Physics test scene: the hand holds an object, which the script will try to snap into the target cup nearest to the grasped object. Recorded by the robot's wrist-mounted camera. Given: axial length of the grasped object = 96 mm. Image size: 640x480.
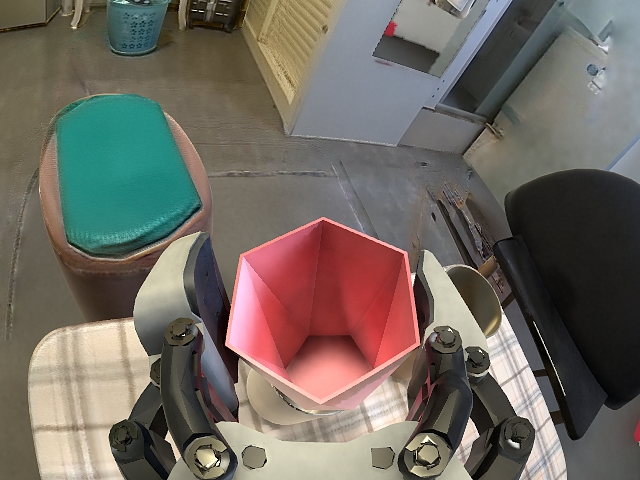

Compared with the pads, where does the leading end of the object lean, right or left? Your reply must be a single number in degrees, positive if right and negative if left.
0

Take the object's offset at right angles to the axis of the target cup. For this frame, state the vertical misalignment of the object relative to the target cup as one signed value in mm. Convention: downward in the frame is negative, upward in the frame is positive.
-11.2 mm

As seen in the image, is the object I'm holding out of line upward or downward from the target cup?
downward

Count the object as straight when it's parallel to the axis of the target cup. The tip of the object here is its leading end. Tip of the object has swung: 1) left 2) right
2

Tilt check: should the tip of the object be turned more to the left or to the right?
left

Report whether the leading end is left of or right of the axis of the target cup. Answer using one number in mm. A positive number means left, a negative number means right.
0.6

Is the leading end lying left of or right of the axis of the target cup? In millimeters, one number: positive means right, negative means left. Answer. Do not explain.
-0.6
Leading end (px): (329, 371)
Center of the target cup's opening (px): (319, 362)
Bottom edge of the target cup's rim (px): (319, 414)
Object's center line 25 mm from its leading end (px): (328, 359)
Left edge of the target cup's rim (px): (266, 355)
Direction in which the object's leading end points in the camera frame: [0.05, 0.61, 0.79]
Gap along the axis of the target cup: 18.6 mm
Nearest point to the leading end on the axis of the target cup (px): (329, 354)
